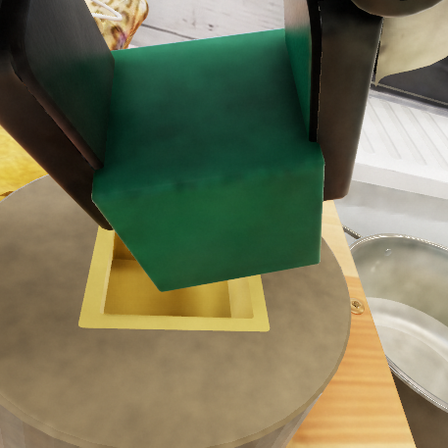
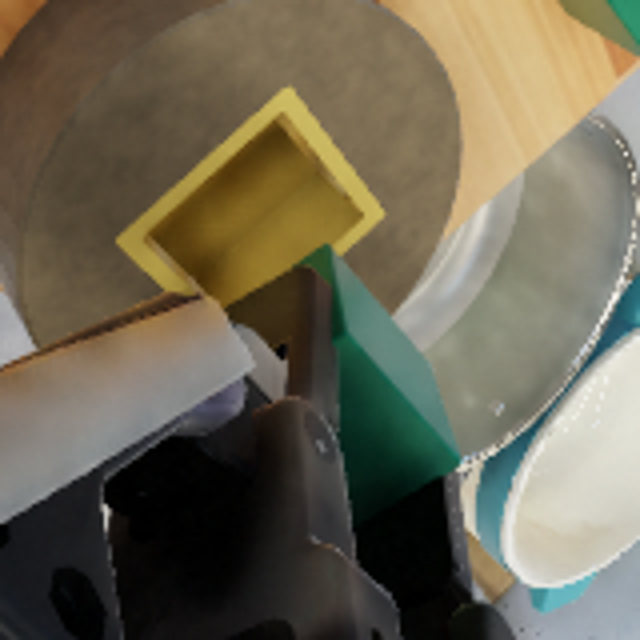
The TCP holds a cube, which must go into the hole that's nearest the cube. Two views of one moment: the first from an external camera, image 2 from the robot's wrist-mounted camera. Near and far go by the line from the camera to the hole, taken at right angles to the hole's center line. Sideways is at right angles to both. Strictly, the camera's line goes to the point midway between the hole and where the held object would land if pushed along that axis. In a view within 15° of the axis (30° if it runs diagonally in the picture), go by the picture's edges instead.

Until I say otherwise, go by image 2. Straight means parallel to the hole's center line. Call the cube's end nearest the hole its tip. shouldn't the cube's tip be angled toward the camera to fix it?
yes

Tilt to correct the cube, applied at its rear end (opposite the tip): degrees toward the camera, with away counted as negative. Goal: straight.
-22.9°

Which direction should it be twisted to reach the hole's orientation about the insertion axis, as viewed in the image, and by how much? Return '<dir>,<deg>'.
clockwise,1.5

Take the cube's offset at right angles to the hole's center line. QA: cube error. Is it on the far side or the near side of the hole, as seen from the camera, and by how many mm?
Far side, 7 mm

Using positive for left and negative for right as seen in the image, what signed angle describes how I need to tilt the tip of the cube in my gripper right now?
15.4°

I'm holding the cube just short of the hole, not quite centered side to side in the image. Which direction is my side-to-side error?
Leftward.

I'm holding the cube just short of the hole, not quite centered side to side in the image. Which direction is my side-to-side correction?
Rightward.
